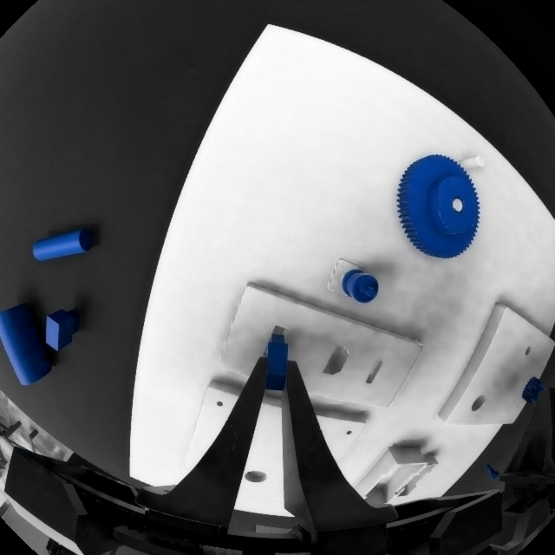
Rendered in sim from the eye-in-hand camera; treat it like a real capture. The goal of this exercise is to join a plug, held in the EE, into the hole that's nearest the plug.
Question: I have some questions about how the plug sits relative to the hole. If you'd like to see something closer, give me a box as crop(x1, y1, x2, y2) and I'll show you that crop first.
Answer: crop(230, 310, 330, 410)
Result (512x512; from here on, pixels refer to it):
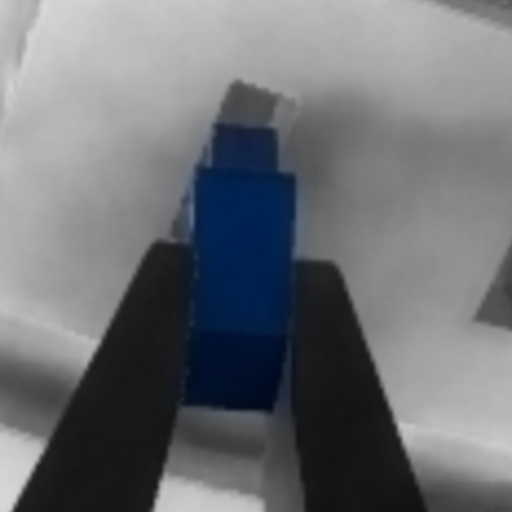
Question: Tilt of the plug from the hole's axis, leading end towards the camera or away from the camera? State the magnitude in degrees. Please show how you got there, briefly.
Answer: If it were straight, the plug would be seen about 26° from end-on
It's seen about 36° from end-on
Its rear end leans 36 - 26 = 10° away from the camera, so its leading end points towards the camera
So: 10 deg towards
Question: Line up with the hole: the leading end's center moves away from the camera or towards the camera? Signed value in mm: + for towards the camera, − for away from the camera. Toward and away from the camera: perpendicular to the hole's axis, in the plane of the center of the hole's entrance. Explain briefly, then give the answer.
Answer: Leading end at (235, 199), hole at (233, 171)
Gap along the axis ≈ 2.5 mm
Pushed straight in, it lands at (234, 188)
Its miss has a component of 17.0 px away from the camera
Scale that way ≈ 8.52 px/mm
Offset = 17.0 / 8.52 = 2.0 mm
So: +2.0
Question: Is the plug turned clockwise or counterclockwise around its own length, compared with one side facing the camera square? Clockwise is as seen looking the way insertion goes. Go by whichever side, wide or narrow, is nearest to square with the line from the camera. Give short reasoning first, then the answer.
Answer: Across its leading end, its midline runs from (204, 196) to (266, 201)
Square to the camera, that would run from (204, 198) to (267, 199)
So it's rolled about 5° clockwise
So: Clockwise
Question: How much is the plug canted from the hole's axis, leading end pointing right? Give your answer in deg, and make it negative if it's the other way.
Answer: +4
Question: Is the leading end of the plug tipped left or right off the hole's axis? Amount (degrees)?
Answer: 4 deg right
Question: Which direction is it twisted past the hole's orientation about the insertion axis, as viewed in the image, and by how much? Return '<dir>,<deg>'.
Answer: counterclockwise,15
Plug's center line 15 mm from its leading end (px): (233, 291)
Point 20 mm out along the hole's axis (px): (244, 264)
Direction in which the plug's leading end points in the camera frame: [0.01, -0.34, 0.94]
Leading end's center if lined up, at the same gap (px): (234, 181)
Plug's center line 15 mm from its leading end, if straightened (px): (243, 269)
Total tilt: 10 deg
